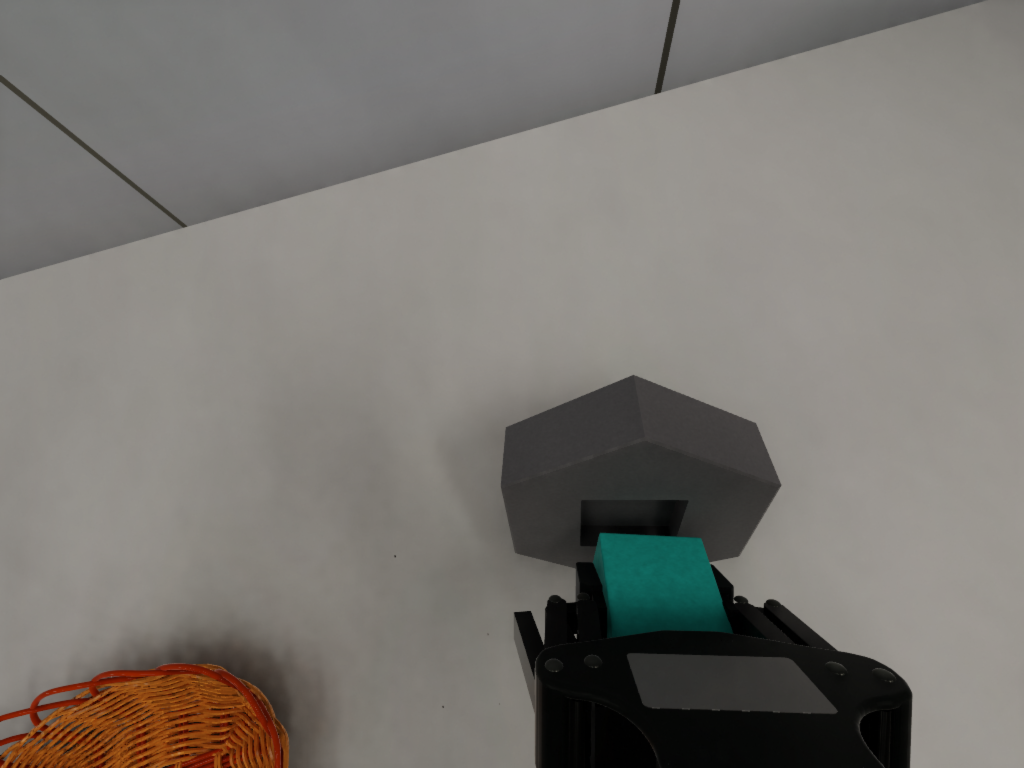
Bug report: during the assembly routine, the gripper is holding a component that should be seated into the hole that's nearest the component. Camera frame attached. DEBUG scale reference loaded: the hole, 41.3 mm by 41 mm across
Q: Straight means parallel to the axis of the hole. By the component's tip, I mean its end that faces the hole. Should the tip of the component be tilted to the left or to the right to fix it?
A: The tip should be tilted to the right.

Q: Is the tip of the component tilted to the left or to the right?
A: The tip is tilted to the left.

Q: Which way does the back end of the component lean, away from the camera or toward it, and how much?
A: Toward the camera, 8 degrees.

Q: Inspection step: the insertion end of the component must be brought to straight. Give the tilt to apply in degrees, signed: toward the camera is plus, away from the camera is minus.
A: 8°

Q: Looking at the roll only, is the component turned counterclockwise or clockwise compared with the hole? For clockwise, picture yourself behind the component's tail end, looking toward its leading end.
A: clockwise

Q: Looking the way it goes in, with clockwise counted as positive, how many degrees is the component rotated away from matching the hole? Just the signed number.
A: +6

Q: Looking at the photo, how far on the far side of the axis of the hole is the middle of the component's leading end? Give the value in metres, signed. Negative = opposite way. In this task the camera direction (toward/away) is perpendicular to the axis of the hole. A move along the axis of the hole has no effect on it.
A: 0.009

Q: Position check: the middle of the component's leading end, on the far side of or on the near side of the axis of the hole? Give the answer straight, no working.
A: far side

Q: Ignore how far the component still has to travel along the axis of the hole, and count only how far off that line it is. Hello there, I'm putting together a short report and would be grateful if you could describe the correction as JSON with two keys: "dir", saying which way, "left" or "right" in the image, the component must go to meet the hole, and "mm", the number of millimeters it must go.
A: {"dir": "left", "mm": 2}

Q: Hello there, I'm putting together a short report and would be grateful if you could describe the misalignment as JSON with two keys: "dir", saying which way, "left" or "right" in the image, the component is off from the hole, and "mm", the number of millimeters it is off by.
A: {"dir": "right", "mm": 2}
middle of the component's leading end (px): [640, 562]
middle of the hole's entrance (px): [629, 525]
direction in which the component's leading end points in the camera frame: [0.04, -0.60, 0.80]
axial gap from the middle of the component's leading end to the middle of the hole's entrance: 0.012 m
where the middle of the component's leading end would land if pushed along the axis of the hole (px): [636, 534]
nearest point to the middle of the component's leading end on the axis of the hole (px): [633, 553]
